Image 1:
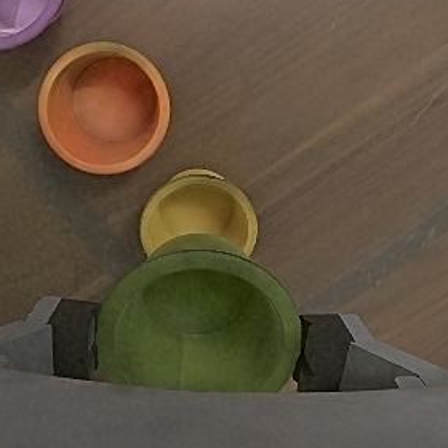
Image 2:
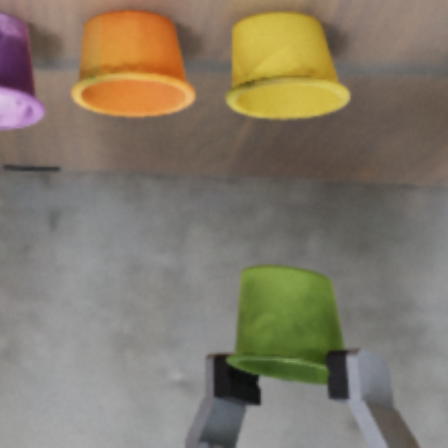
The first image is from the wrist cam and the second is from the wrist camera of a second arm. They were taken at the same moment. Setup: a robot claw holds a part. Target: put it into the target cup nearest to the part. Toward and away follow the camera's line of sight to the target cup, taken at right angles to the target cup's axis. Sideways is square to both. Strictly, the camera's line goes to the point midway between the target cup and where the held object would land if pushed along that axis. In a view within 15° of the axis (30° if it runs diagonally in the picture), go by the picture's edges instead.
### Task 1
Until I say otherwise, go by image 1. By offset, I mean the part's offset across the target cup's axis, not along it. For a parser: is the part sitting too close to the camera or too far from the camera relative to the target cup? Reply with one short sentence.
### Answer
It is too close to the camera.
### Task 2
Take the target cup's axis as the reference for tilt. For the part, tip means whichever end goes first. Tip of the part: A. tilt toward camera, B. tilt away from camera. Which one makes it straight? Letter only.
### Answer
A
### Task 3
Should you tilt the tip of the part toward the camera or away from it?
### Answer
toward
